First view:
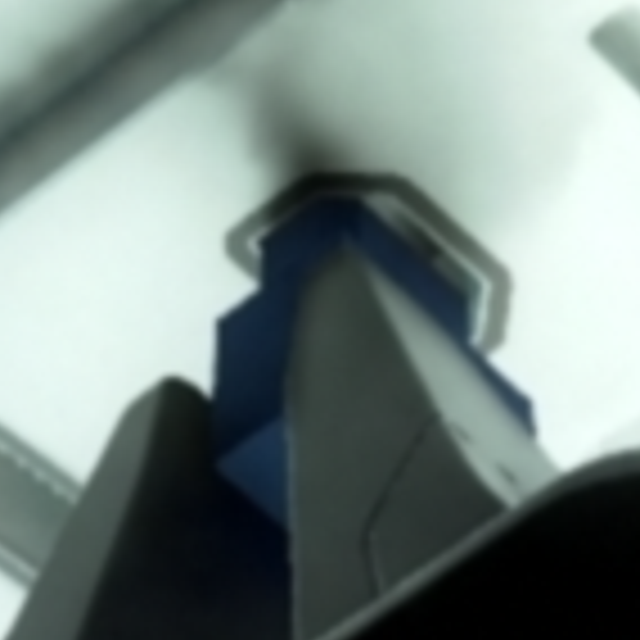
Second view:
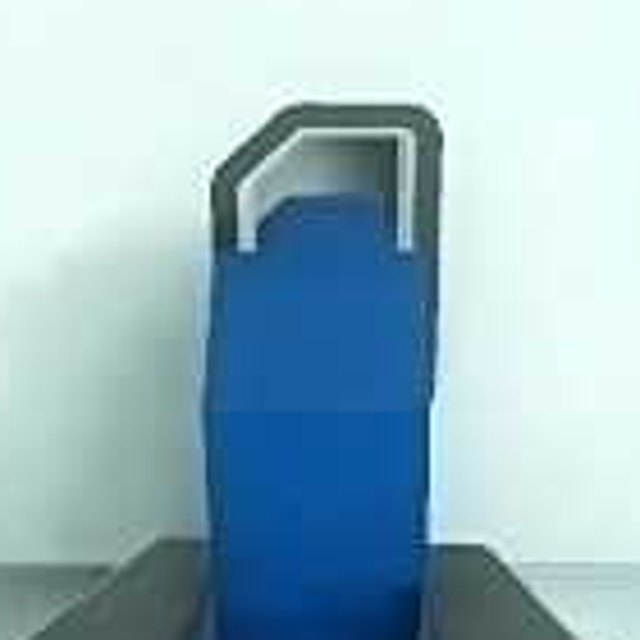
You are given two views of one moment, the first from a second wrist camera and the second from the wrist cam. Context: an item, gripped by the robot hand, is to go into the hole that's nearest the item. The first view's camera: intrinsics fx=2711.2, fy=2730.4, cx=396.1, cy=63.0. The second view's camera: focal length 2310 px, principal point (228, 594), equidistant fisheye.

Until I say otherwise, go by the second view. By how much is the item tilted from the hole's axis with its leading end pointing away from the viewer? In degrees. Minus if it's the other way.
-4
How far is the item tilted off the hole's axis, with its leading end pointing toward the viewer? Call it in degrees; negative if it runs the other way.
4
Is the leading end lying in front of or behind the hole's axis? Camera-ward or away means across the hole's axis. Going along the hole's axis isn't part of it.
Behind
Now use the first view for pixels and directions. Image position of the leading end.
(373, 276)
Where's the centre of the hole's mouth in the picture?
(384, 277)
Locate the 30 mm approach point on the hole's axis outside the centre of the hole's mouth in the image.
(416, 566)
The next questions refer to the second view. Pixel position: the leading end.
(320, 304)
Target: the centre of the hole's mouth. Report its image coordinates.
(326, 267)
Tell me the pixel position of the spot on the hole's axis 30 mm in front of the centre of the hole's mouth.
(325, 527)
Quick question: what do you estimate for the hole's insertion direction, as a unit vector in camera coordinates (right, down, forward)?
[0.04, -0.59, 0.81]
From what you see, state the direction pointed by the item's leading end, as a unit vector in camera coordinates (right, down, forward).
[0.03, -0.65, 0.76]
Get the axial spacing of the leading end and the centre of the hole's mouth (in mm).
1.8
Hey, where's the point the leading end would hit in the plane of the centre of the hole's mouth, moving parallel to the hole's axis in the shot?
(320, 291)
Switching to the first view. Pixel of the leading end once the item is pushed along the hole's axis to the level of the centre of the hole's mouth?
(372, 261)
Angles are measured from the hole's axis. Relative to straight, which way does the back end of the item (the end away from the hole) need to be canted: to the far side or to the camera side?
Far side
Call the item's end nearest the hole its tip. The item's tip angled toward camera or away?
away
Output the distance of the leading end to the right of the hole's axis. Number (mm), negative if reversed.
-0.8
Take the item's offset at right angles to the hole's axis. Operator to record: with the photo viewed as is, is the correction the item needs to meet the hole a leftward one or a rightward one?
Rightward
